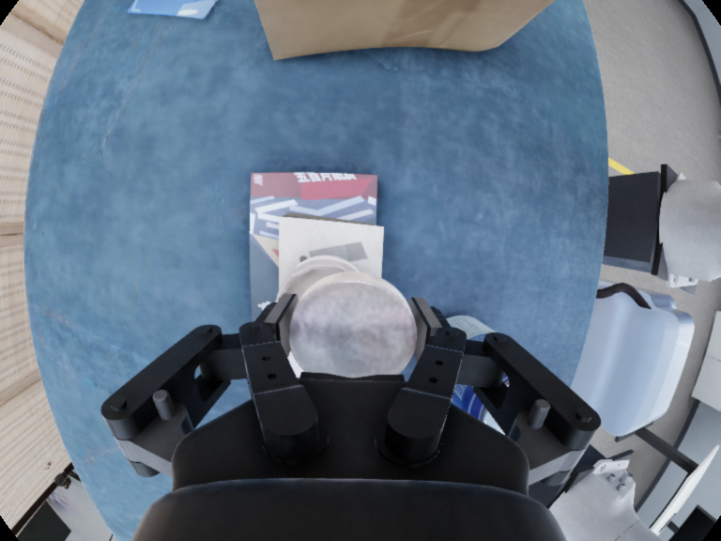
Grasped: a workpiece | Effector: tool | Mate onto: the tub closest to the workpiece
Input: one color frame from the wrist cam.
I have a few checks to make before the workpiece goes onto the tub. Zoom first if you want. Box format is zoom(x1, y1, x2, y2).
zoom(230, 220, 470, 460)
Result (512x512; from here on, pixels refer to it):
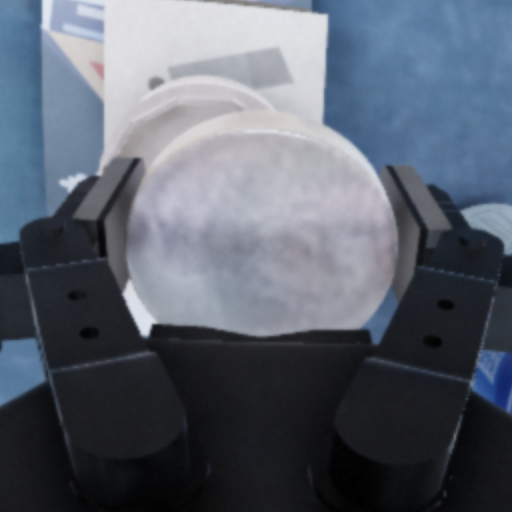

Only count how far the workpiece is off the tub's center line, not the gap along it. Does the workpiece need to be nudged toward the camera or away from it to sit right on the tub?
Toward it

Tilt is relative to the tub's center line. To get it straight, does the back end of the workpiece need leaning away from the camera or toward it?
Toward the camera

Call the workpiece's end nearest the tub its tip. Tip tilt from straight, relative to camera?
8° toward the camera.

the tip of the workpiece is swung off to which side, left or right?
right

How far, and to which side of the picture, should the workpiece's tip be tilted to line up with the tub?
6° to the left

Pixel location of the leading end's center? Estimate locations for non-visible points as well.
(261, 232)

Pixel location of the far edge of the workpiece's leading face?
(271, 335)

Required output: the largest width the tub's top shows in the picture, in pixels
204

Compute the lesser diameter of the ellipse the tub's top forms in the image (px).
193

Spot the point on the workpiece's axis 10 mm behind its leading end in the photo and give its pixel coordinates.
(260, 253)

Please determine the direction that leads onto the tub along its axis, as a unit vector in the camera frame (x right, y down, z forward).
[-0.10, -0.14, 0.98]

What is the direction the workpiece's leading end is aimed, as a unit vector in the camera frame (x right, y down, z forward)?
[-0.01, -0.28, 0.96]

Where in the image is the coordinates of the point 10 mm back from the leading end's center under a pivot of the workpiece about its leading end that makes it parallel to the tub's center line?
(264, 247)

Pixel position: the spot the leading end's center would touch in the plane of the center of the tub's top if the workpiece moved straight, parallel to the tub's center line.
(255, 208)
